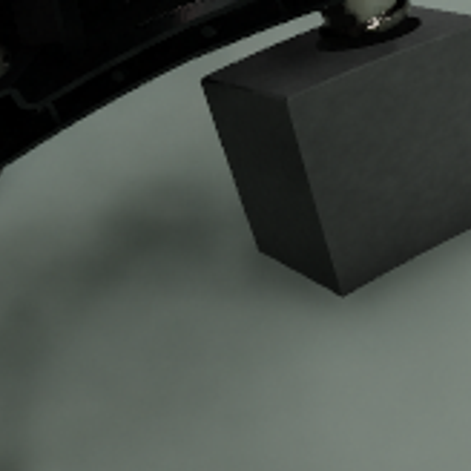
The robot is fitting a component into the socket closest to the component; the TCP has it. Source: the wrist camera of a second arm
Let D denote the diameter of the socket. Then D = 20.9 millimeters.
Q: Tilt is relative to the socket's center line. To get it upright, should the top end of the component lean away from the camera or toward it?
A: away
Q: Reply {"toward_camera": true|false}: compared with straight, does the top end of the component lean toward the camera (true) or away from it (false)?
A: {"toward_camera": true}
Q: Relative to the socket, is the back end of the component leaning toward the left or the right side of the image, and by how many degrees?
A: Toward the left side, 11 degrees
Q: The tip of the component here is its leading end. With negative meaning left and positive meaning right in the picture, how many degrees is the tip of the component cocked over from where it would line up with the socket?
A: 11°
